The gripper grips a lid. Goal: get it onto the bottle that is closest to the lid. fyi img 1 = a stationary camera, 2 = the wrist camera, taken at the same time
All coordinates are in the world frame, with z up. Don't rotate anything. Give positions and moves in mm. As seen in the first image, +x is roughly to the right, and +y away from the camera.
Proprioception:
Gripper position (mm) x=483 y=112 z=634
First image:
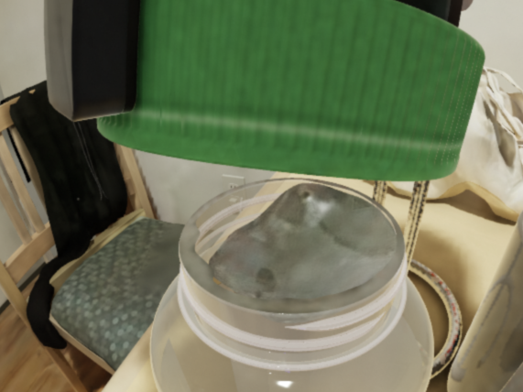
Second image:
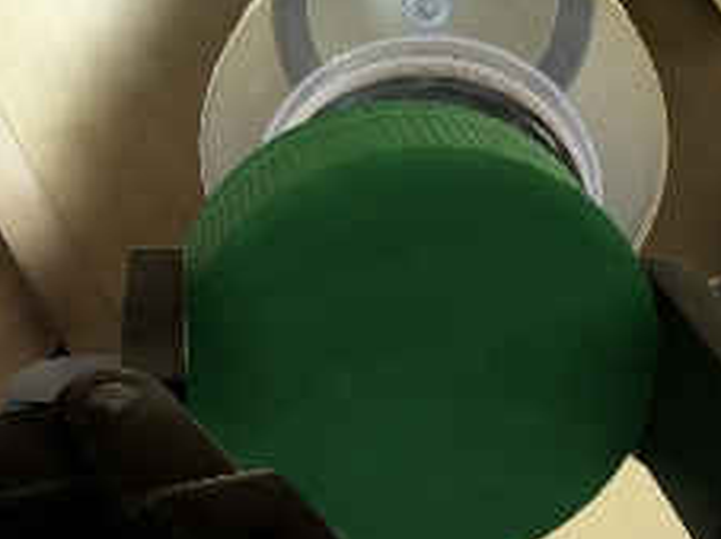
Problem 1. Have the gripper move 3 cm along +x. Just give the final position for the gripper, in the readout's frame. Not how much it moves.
x=513 y=112 z=634
